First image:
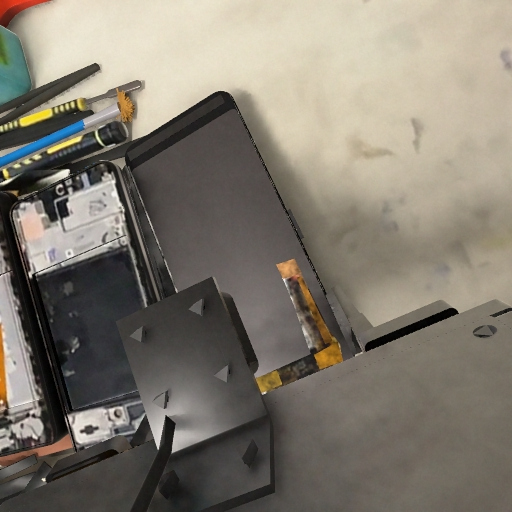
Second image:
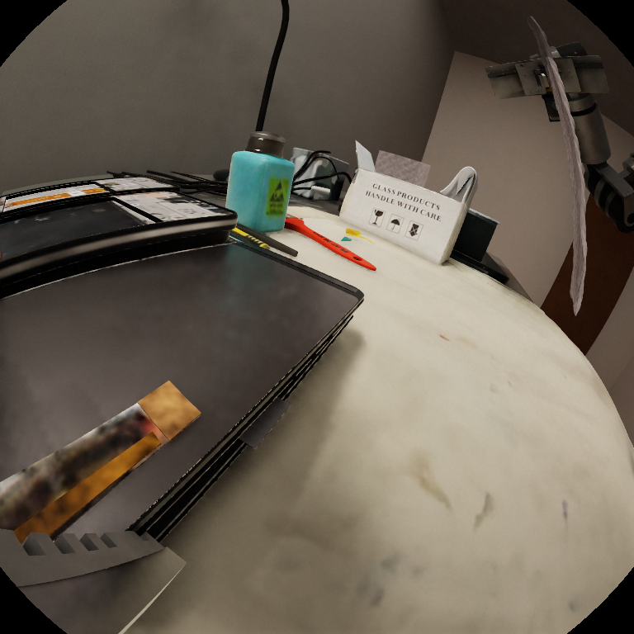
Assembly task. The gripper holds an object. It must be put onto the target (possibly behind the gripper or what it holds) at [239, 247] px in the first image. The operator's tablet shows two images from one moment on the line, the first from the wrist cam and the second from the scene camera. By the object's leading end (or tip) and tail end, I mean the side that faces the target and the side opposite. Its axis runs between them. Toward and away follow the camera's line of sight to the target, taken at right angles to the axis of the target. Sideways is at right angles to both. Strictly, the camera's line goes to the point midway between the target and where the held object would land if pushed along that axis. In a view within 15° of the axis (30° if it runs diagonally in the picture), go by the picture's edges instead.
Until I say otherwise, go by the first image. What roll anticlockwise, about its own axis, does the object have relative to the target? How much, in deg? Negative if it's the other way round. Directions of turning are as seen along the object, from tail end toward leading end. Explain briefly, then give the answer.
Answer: Across its leading end, its midline runs from (173, 120) to (290, 393)
Matched to the target, that would run from (174, 120) to (289, 394)
So it's rolled about 0°
Final answer: 0
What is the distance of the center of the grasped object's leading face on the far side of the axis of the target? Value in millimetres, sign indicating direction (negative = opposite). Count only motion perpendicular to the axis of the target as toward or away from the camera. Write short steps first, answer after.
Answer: The first image: leading end at (227, 246), target at (239, 247)
The second image: leading end at (177, 317), target at (180, 354)
Let g be the gap along the axis, d the offset away from the first image's camera, and s the offset downward in the first image
s ≈ 0.0 mm
In the first image it looks 6.6 mm out along the axis: 0.3 g + 0.95 d = 6.6
In the second image it looks 10.3 mm out along the axis: 0.75 g + 0.65 d - 0.1 s = 10.3
Solving: g = 10.6 mm, d = 3.6 mm
Final answer: +3.6
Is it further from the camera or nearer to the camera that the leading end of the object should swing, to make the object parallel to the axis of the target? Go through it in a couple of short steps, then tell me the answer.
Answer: If it were straight, the object would be seen about 20° from end-on
It's seen about 22° from end-on
Its tail end leans 22 - 20 = 2° further from the camera, so its leading end points nearer to the camera
Final answer: further
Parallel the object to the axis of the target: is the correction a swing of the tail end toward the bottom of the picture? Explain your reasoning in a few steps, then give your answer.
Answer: Leading end at (227, 246)
10 mm back along its center line: (220, 243)
If it were straight, that would be at (220, 245)
The difference has a component of 1.5 px toward the top of the picture
At about 2.0 px/mm, that's 1.5 / 2.0 = 0.8 mm
Its tail end leans asin(0.8 / 10) = 5° that way, so its leading end points toward the bottom of the picture
Final answer: yes
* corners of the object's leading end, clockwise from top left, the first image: (122, 152), (228, 86), (361, 365), (226, 419)
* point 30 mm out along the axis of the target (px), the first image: (220, 245)
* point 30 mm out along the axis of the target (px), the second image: (181, 256)
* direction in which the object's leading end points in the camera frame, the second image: [-0.30, 0.85, 0.43]
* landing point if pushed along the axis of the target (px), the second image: (178, 347)
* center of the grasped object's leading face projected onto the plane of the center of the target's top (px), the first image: (233, 246)
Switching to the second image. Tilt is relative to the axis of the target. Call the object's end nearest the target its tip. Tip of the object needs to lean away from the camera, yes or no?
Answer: Yes
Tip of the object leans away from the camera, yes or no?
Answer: No
